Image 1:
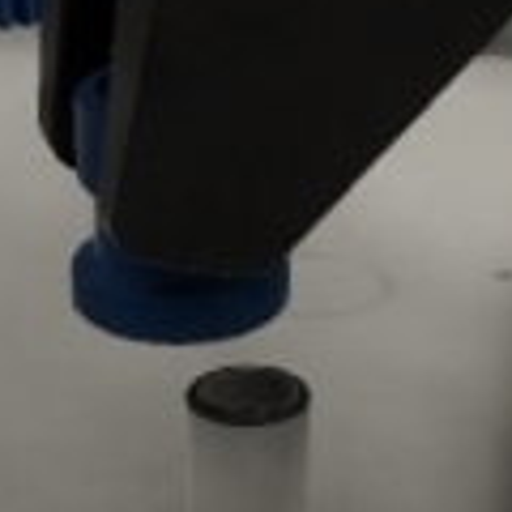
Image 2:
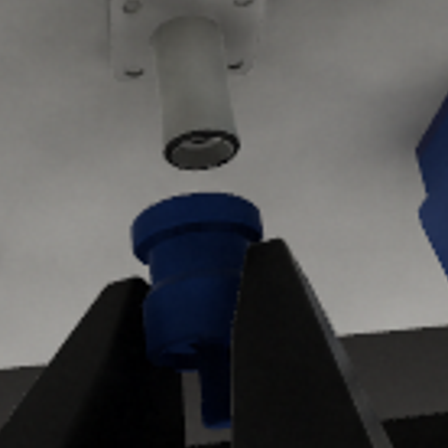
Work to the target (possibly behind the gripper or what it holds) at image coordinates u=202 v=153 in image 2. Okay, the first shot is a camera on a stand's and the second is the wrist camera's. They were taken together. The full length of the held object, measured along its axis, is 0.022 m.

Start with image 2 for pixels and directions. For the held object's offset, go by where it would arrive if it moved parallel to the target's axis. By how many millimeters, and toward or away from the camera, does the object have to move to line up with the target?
4.5 mm toward the camera.

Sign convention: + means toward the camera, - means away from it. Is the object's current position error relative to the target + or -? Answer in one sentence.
The error is -.

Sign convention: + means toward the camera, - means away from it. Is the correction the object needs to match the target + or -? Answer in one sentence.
The correction is +.

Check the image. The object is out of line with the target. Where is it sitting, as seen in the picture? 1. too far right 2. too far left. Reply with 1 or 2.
2

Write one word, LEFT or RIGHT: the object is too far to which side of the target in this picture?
LEFT
